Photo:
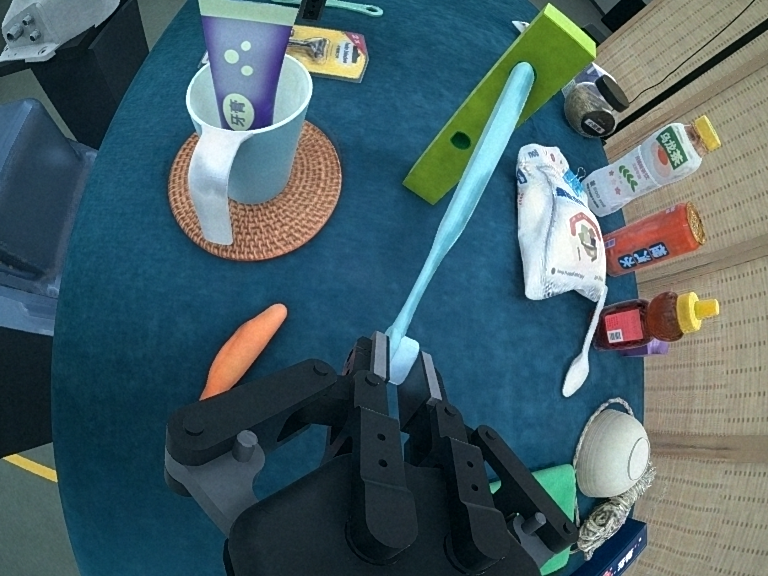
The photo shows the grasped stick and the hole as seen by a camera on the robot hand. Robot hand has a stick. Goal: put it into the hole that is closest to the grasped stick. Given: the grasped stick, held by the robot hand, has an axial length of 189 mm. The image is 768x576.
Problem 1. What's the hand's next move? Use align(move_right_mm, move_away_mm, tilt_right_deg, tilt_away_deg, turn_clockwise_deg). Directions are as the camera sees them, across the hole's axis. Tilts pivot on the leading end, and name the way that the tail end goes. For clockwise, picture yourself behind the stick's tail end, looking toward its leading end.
align(-0.1, 7.5, 0, -23, 0)
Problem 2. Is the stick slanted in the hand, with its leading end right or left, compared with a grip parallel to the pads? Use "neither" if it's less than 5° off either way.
neither
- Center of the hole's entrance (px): (522, 73)
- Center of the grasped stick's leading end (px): (526, 66)
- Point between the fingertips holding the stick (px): (393, 365)
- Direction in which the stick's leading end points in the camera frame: [0.45, -0.89, -0.05]
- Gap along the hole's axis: 3.4 mm
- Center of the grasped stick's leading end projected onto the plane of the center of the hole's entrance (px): (527, 64)
